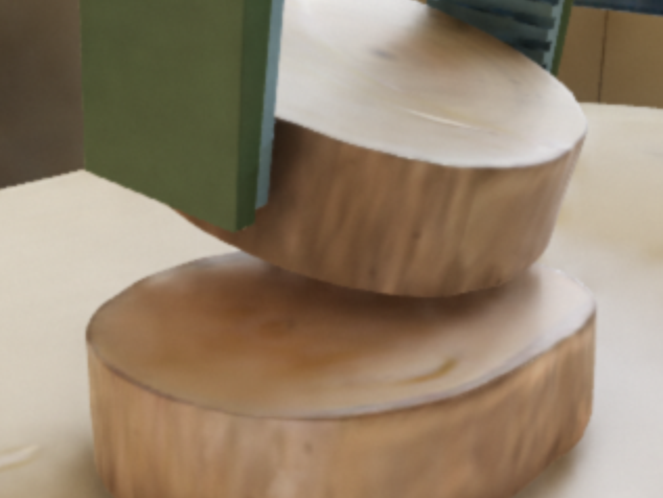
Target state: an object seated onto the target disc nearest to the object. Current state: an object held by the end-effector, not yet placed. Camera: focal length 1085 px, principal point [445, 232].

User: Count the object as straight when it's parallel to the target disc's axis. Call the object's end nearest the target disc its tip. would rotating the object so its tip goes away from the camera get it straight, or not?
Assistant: no
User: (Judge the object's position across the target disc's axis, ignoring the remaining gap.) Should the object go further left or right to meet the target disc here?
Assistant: right
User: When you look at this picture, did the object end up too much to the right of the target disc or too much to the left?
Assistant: left
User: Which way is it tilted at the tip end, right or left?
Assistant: left
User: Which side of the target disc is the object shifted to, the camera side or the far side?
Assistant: The far side, 24 mm.
